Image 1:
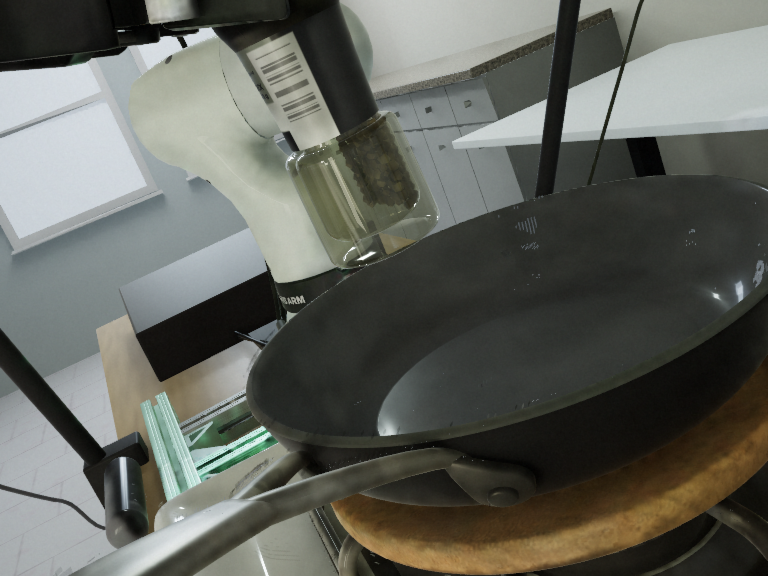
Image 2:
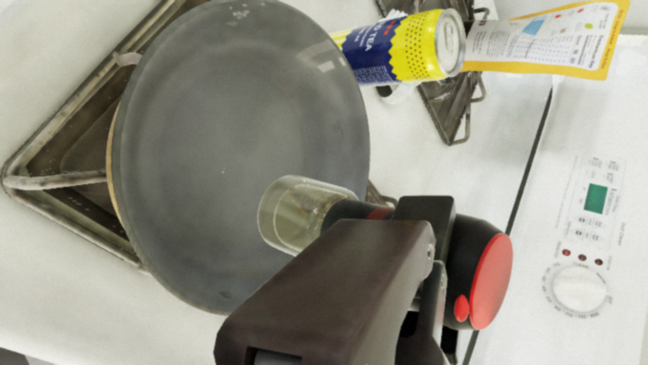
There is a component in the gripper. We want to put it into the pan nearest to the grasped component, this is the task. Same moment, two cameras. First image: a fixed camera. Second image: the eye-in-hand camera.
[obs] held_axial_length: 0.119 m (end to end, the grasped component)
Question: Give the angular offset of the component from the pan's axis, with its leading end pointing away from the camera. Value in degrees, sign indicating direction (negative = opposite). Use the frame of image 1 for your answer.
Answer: 3.9
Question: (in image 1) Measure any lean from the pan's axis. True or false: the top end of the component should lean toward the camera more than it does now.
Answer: False
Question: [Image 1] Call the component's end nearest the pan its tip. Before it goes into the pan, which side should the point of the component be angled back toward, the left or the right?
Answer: It should be angled back toward the left.
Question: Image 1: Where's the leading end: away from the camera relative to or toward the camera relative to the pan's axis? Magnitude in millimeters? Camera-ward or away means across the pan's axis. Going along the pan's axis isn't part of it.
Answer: 9.8 mm toward
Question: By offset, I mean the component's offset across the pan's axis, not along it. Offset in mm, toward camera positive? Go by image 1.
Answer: 9.8 mm
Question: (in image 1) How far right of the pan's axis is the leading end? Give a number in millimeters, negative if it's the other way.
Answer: -32.7
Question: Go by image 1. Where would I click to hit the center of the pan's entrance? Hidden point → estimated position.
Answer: (498, 282)
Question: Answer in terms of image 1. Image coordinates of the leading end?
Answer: (387, 241)
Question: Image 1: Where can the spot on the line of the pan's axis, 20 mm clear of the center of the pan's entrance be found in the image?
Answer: (480, 234)
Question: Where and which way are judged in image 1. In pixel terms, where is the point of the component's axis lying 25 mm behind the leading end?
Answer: (358, 179)
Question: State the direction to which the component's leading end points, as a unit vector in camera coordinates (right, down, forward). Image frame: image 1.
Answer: [0.41, 0.84, 0.35]
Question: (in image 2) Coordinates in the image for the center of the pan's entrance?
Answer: (278, 162)
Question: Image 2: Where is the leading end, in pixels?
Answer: (285, 210)
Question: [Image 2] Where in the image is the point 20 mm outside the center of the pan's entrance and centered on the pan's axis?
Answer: (299, 163)
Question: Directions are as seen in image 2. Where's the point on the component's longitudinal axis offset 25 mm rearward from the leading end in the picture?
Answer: (315, 220)
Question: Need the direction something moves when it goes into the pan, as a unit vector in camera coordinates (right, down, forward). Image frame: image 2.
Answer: [-0.73, -0.09, 0.68]
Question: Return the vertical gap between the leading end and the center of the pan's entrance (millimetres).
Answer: 32.5
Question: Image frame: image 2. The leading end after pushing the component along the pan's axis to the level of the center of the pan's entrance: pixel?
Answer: (251, 203)
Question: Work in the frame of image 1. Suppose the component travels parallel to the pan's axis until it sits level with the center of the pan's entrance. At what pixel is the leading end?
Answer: (418, 320)
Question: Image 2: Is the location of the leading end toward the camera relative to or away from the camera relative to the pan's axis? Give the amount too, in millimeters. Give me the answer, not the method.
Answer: 17.9 mm toward
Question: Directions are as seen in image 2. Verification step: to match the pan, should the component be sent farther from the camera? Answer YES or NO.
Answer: YES
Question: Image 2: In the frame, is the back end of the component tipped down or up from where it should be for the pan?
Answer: down
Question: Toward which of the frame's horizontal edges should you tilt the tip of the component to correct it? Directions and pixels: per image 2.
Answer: Toward the bottom edge
